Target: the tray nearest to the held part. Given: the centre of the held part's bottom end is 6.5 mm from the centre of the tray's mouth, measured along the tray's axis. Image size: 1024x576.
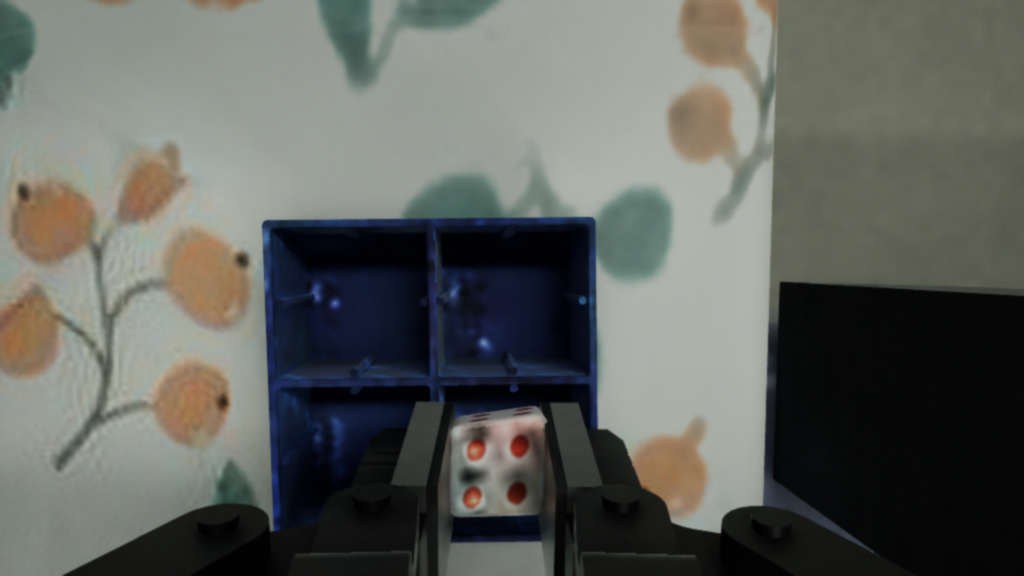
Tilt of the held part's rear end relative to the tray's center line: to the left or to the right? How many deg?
Left, 1°

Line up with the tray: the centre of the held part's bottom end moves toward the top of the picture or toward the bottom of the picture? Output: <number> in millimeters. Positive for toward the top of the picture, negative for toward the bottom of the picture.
-3

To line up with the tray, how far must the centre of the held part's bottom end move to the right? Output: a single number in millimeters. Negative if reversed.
+4

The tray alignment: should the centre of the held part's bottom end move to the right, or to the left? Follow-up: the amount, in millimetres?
Right, 4 mm

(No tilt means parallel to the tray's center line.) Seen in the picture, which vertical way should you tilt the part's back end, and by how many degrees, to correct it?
Down, 4°

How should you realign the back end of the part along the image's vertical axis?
Tilt it down

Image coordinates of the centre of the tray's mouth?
(515, 460)

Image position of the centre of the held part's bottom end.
(497, 452)

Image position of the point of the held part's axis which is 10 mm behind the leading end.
(497, 460)

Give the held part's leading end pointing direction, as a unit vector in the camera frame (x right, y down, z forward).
[-0.02, 0.04, 1.00]

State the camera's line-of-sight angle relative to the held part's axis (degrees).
8°

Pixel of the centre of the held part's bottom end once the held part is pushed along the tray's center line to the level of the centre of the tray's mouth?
(496, 444)
